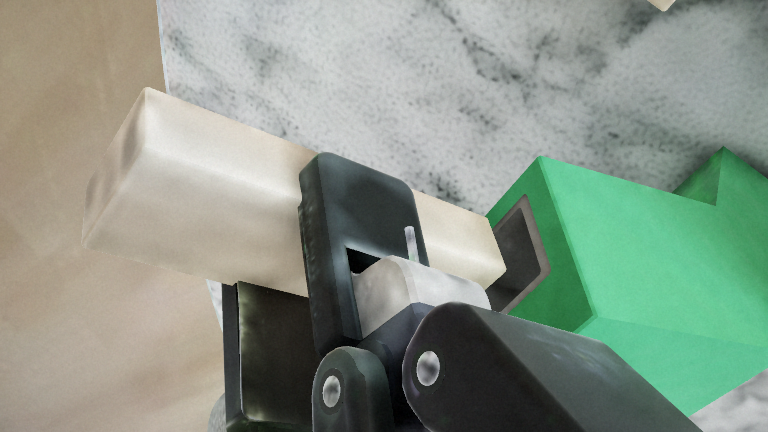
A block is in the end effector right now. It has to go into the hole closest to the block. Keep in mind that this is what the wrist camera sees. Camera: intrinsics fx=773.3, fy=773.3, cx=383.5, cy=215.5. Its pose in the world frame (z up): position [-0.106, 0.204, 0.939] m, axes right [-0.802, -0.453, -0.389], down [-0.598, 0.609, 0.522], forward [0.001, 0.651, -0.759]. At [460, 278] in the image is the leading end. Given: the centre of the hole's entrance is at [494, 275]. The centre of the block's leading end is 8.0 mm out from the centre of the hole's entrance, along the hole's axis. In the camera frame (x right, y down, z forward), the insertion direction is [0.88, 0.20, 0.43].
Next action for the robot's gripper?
Tilt the block's rear end 5 degrees toward the bottom of the picture and 8 degrees away from the viewer, pivoting on its leading end. Twist it 4 degrees clockwise, as seen from its rear end. Move the block 0.20 cm toward the top of the picture. Then guide it straight in.

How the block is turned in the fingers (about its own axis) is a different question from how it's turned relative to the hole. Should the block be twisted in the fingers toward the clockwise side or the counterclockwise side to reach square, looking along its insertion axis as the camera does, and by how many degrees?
the clockwise side, 5 degrees

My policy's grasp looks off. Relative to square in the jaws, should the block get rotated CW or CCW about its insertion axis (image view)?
CW

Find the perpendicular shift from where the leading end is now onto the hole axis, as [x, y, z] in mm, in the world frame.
[0.7, -1.7, -0.9]

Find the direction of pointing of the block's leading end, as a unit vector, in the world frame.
[-0.80, 0.16, -0.58]

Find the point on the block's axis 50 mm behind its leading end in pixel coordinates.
[252, 212]

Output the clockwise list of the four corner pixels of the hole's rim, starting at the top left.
[520, 205], [541, 272], [468, 342], [453, 278]

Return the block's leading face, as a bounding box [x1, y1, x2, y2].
[417, 216, 509, 338]

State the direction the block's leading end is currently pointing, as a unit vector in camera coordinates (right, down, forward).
[0.79, 0.28, 0.54]

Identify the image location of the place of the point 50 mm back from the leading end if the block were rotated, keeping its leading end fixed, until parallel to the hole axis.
[233, 234]

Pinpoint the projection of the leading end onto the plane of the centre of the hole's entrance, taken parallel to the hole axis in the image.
[491, 284]

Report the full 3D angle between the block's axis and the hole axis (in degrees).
10 degrees
